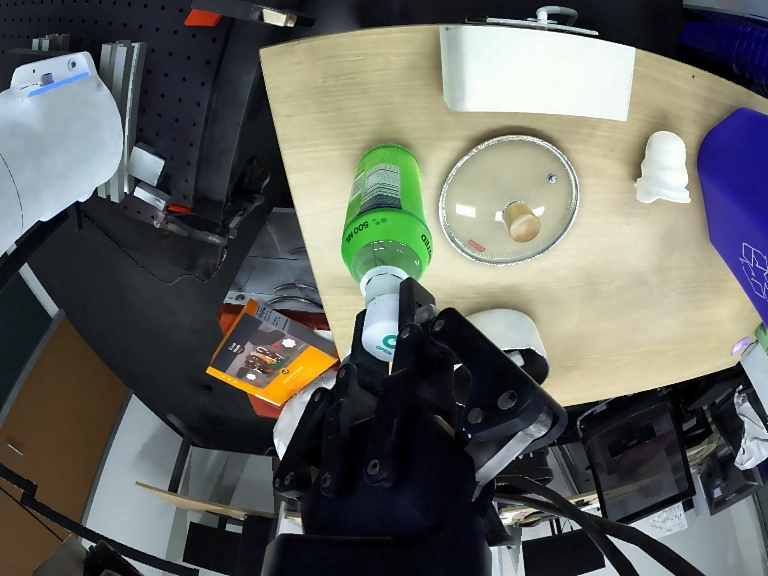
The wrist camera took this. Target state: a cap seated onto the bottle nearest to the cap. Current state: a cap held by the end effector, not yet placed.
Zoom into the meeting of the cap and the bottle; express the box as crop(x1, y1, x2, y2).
crop(320, 240, 460, 380)
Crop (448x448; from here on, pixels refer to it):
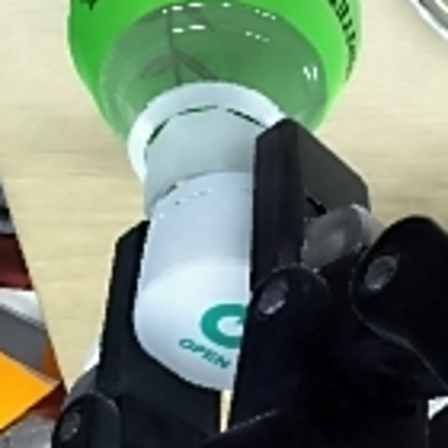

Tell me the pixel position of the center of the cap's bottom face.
(236, 240)

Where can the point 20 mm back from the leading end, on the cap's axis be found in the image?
(227, 327)

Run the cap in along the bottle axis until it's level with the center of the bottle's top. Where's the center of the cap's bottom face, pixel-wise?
(236, 179)

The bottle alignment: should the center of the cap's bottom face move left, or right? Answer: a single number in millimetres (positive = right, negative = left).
-4.6

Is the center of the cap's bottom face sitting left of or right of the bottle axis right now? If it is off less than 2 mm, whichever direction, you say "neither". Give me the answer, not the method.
Right

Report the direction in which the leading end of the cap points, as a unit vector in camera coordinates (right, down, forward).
[0.09, -0.61, 0.79]

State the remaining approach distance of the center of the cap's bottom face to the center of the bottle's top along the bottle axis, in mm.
15.0 mm

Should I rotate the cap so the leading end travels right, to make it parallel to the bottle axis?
No

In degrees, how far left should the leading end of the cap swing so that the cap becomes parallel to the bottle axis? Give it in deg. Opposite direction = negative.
4

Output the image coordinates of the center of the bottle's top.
(210, 217)

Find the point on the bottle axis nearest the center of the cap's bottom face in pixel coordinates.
(209, 279)

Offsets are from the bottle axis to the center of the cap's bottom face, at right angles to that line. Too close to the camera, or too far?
Too close.

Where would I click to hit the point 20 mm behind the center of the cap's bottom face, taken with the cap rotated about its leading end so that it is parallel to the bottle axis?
(236, 334)

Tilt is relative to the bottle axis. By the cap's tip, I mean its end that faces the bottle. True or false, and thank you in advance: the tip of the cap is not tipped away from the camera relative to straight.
False

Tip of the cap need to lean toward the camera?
Yes

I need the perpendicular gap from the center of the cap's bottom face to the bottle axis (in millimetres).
10.8 mm
